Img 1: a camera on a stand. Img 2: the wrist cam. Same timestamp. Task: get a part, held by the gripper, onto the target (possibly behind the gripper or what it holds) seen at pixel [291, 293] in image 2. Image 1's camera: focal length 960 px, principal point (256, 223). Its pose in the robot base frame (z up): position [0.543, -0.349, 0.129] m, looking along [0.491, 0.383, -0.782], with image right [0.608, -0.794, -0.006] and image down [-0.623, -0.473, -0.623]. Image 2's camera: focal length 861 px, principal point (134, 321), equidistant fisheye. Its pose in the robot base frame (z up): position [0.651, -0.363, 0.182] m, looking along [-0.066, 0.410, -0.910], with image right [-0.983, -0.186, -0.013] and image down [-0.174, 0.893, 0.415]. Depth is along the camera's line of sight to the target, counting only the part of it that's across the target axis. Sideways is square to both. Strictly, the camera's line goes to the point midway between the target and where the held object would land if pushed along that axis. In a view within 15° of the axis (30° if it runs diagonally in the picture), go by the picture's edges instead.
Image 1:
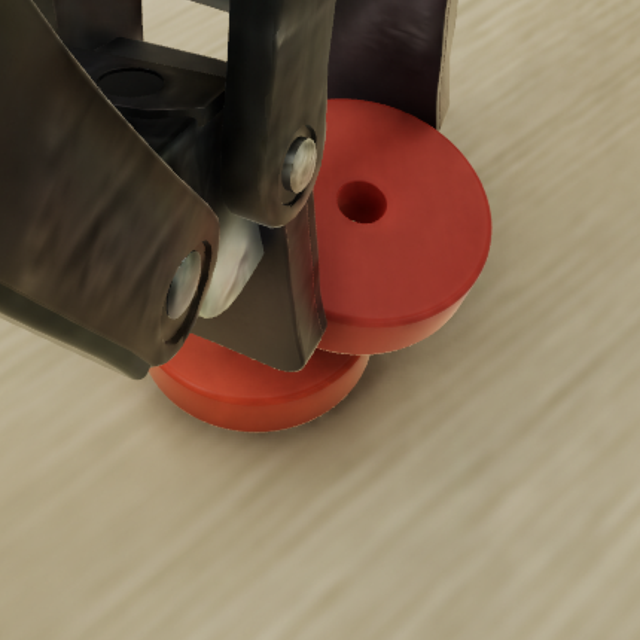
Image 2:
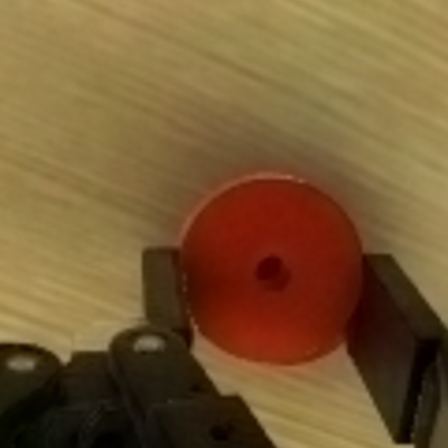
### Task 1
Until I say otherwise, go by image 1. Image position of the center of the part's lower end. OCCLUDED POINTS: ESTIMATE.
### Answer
(346, 239)

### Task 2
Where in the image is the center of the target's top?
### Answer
(255, 293)

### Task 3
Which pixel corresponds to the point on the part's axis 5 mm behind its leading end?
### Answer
(354, 220)

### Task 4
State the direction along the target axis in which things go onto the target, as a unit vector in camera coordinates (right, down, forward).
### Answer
[0.01, 0.62, 0.78]

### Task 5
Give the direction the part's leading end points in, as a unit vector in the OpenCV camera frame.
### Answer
[-0.13, 0.53, 0.84]

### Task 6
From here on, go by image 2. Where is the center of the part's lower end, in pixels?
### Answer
(265, 263)

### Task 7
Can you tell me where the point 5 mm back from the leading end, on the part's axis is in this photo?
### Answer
(269, 268)

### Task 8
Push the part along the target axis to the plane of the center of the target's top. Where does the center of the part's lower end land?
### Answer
(259, 246)

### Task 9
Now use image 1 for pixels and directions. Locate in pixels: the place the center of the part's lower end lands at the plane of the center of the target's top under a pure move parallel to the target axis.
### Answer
(341, 281)

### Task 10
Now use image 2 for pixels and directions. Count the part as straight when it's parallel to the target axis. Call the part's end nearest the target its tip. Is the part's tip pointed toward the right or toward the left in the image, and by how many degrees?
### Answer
Toward the left, 5.6°

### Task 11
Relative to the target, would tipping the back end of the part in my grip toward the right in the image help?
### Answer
No

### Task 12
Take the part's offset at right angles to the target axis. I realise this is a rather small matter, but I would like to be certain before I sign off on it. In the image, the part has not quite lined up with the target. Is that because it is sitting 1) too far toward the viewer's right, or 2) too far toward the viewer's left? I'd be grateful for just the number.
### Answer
2

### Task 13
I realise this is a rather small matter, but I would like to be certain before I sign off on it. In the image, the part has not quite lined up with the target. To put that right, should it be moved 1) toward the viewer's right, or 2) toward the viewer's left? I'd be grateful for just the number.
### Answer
1

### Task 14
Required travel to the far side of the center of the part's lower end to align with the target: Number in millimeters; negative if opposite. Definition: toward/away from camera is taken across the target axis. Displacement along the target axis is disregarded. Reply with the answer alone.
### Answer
12.8

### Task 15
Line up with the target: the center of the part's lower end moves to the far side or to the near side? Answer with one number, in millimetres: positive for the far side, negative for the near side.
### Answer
12.8

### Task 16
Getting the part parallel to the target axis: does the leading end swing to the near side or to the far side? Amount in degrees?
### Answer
near side, 8.4°

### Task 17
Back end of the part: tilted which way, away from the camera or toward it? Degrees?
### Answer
Toward the camera, 8.4°
